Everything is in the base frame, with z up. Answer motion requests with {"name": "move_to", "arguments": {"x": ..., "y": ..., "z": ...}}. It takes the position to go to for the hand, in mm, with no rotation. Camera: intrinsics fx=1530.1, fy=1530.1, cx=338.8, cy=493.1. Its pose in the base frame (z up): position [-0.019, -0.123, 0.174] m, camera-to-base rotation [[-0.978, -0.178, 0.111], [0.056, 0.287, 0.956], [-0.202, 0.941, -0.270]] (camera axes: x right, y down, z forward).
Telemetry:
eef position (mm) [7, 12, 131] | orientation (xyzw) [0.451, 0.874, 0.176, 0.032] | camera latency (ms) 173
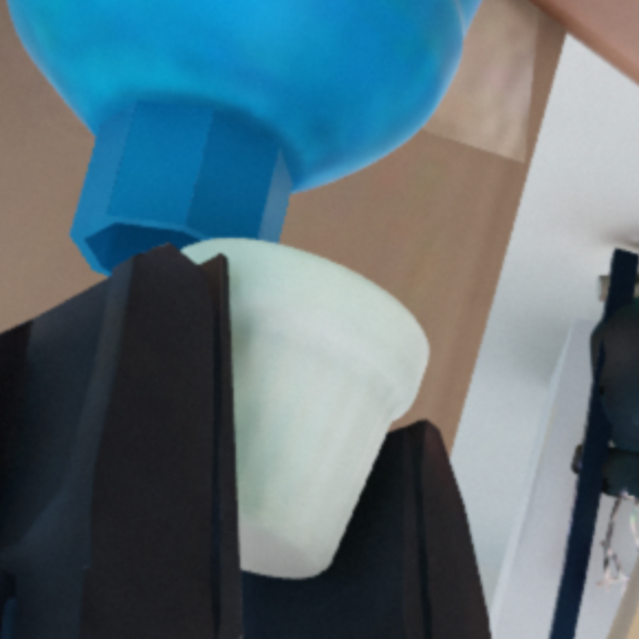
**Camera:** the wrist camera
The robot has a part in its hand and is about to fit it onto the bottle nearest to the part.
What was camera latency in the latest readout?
173 ms
